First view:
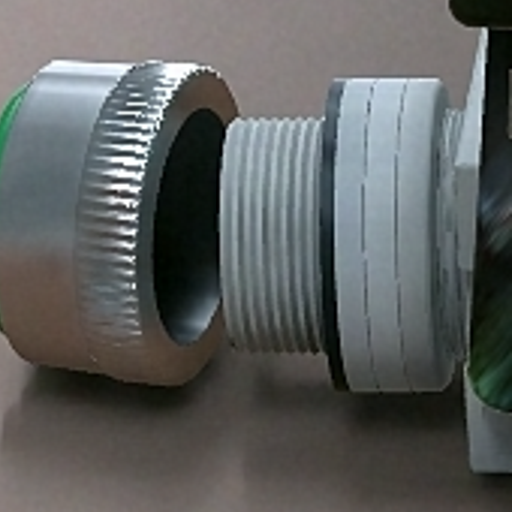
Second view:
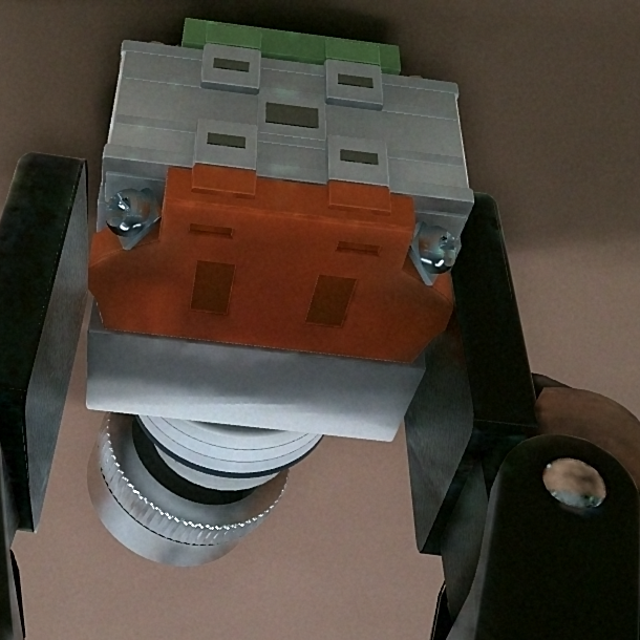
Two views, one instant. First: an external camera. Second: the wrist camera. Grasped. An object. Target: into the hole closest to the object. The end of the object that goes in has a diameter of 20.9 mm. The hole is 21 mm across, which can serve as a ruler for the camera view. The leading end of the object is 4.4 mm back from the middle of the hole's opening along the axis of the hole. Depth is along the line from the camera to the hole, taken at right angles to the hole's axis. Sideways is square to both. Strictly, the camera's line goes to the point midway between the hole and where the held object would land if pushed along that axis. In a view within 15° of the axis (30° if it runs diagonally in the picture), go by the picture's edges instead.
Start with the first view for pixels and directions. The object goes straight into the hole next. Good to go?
Not yet. Tilt the object's back end 6° down in the image and 12° toward the camera, pivoting on its leading end. Shift the object 1.7 mm away from the camera. Then slide it straight in.
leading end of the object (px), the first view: (233, 236)
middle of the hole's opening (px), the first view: (194, 226)
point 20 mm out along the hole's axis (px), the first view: (408, 248)
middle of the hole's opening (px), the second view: (201, 440)
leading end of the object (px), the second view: (223, 429)
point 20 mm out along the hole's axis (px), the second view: (253, 361)
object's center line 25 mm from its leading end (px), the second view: (248, 314)
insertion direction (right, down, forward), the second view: [-0.34, 0.54, 0.77]
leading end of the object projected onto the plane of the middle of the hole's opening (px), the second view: (212, 444)
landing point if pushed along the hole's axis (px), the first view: (187, 231)
